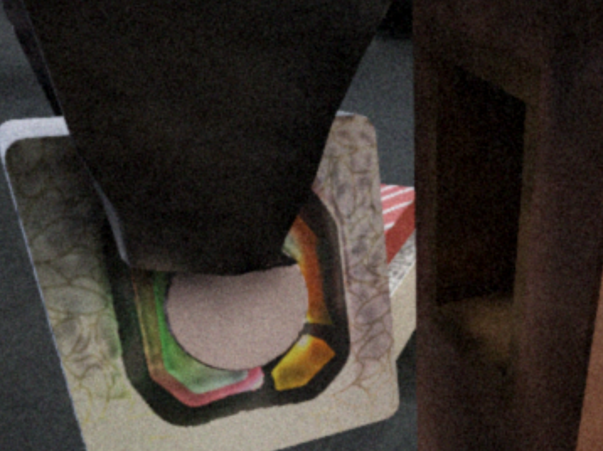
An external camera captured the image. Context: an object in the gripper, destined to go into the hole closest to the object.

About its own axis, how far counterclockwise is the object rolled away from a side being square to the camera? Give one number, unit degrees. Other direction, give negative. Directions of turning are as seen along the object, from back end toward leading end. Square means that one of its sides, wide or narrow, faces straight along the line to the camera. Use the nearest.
-16
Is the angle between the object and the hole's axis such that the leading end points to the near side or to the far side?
far side
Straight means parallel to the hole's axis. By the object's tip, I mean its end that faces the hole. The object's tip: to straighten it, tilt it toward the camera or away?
Toward, by 3°.
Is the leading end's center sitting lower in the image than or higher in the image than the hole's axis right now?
lower
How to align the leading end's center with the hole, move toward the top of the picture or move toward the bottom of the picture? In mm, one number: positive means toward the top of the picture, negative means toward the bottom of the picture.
1.9
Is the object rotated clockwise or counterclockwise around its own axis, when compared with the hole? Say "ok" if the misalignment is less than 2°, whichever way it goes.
counterclockwise
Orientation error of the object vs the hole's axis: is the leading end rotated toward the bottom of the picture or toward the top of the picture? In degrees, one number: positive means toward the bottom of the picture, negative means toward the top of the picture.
1
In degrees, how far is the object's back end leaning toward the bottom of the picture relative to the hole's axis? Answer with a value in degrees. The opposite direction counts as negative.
-1
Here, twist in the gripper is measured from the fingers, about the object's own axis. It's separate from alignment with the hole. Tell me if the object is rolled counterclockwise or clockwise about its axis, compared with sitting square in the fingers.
counterclockwise
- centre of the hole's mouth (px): (473, 222)
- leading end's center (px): (354, 258)
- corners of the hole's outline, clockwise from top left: (437, 55), (528, 103), (507, 379), (435, 305)
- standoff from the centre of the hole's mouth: 18.8 mm
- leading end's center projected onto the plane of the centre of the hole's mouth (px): (476, 235)
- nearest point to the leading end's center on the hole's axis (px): (351, 244)
